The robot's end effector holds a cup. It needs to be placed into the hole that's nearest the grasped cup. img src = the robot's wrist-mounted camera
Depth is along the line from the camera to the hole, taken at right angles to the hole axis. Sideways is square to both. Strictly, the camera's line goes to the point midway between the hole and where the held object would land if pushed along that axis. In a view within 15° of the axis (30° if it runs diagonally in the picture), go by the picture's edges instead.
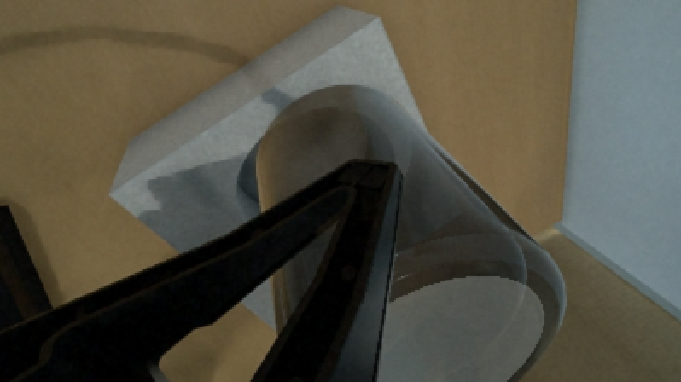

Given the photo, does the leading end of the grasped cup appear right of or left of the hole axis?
right

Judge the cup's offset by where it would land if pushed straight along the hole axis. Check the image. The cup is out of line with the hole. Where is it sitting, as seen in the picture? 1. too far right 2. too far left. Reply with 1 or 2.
1
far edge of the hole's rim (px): (352, 234)
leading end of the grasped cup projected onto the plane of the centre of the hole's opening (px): (336, 158)
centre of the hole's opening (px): (320, 185)
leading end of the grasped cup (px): (339, 163)
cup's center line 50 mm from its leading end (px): (380, 246)
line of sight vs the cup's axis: 35°
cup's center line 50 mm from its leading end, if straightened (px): (395, 242)
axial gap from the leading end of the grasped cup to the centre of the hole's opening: 4.3 mm
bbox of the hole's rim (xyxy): [236, 107, 395, 250]

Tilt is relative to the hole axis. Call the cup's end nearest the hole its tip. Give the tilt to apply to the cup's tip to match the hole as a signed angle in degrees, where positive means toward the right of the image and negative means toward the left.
-5°

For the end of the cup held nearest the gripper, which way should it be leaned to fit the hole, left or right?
right

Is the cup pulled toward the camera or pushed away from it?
pulled

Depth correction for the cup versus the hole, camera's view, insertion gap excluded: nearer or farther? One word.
farther
